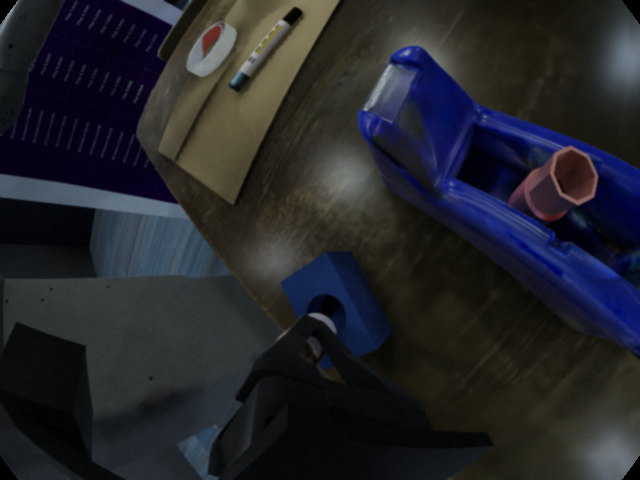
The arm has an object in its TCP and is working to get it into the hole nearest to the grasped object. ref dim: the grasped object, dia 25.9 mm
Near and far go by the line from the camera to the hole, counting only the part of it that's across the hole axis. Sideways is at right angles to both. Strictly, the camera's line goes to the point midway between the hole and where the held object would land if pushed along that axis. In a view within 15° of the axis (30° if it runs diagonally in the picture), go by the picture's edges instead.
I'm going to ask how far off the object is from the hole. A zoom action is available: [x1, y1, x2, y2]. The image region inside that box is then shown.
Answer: [250, 290, 350, 390]
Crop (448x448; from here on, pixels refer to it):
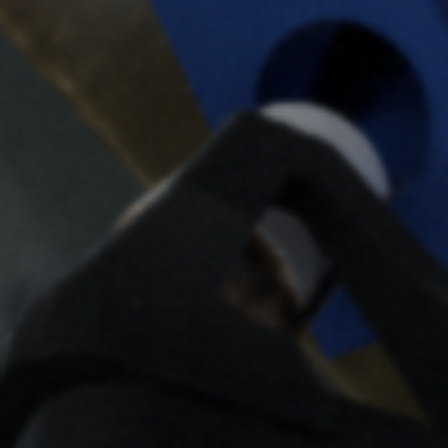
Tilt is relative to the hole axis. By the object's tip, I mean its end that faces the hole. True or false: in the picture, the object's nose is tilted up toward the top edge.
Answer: True
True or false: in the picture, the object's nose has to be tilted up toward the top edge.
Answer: False
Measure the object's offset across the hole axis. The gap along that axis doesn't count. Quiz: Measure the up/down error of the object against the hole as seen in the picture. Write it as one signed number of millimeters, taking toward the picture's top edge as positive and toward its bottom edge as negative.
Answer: -6.9 mm
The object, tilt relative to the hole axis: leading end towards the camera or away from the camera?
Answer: Away
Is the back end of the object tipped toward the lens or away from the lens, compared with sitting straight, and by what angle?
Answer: Toward the lens, 5°
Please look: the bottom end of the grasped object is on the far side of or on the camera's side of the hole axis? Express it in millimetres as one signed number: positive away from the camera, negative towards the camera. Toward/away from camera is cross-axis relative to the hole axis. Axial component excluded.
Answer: 4.6
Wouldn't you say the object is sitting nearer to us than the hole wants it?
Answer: No
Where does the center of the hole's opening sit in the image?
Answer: (339, 117)
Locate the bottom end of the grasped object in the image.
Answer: (303, 185)
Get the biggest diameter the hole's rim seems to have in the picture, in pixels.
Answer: 199
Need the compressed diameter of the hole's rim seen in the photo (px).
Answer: 171
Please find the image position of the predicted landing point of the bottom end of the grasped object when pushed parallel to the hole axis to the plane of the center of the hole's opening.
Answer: (336, 169)
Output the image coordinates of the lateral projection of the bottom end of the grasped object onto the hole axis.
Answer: (307, 131)
